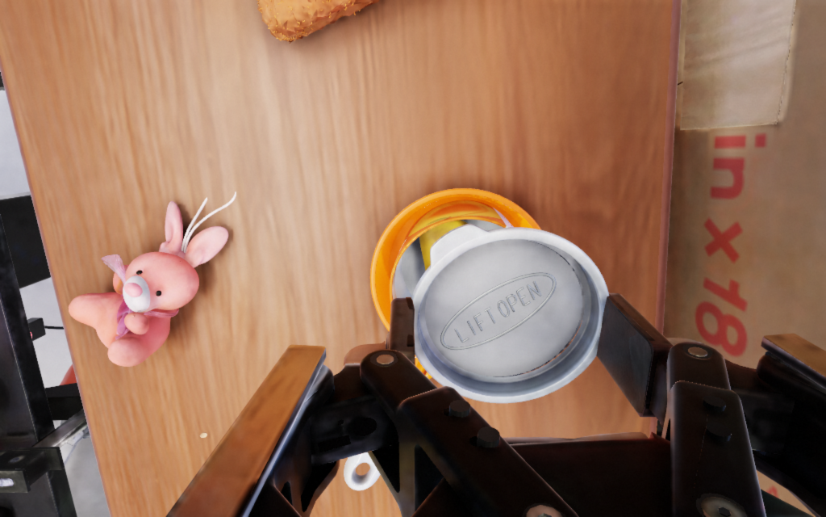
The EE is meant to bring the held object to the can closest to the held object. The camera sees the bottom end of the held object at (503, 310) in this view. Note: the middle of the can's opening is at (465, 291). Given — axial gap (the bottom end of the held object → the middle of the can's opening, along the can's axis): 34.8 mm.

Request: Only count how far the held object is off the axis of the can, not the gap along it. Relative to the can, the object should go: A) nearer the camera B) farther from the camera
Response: B

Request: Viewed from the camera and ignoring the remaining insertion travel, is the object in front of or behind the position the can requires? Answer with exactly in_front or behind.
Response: in_front

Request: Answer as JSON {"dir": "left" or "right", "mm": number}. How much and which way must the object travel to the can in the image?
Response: {"dir": "left", "mm": 11.9}

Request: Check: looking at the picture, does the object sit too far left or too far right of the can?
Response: Too far right

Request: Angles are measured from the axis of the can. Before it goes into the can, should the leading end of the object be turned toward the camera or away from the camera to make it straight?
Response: away

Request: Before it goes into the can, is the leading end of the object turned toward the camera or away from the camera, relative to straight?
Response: toward

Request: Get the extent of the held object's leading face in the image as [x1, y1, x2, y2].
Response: [416, 228, 591, 380]

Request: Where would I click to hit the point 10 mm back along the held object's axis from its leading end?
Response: (509, 325)

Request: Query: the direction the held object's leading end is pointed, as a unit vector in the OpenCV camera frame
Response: [-0.01, -0.40, 0.92]

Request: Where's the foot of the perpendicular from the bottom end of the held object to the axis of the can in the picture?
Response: (470, 321)

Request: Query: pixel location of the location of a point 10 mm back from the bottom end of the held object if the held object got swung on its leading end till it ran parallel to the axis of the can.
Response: (507, 320)

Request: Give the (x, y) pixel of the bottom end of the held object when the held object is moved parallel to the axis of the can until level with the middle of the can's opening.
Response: (493, 281)
